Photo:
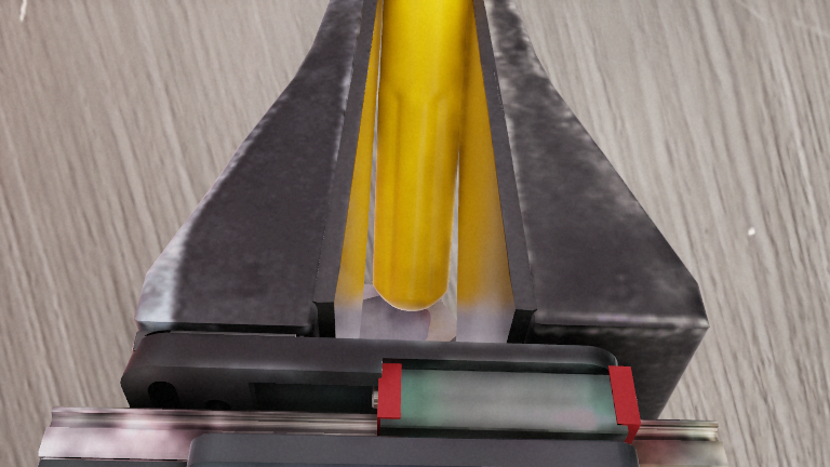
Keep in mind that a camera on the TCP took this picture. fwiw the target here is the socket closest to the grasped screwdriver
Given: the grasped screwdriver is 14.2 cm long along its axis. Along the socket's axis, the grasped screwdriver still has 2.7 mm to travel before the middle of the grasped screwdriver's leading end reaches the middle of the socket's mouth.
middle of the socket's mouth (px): (380, 324)
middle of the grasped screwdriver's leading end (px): (410, 305)
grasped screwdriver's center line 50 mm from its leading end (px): (421, 76)
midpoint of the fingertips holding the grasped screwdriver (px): (422, 33)
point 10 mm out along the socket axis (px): (378, 284)
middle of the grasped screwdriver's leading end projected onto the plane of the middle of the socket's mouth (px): (410, 315)

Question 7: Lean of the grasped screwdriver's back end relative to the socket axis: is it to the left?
no

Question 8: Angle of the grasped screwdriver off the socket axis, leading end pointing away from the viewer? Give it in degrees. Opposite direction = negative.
-4

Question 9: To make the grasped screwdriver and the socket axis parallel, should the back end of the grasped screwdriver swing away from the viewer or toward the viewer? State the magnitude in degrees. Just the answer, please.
toward, 4°

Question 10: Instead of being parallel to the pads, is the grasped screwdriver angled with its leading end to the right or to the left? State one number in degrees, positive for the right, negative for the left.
0

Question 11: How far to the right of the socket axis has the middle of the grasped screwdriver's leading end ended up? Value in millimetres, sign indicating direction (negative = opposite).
6.4

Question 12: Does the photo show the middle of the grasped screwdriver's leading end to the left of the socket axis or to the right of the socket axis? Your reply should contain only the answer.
right

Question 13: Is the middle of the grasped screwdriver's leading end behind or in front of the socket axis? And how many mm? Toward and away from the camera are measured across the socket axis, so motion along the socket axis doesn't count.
behind, 2.7 mm

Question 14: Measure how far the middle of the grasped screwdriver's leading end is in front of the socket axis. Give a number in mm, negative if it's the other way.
-2.7
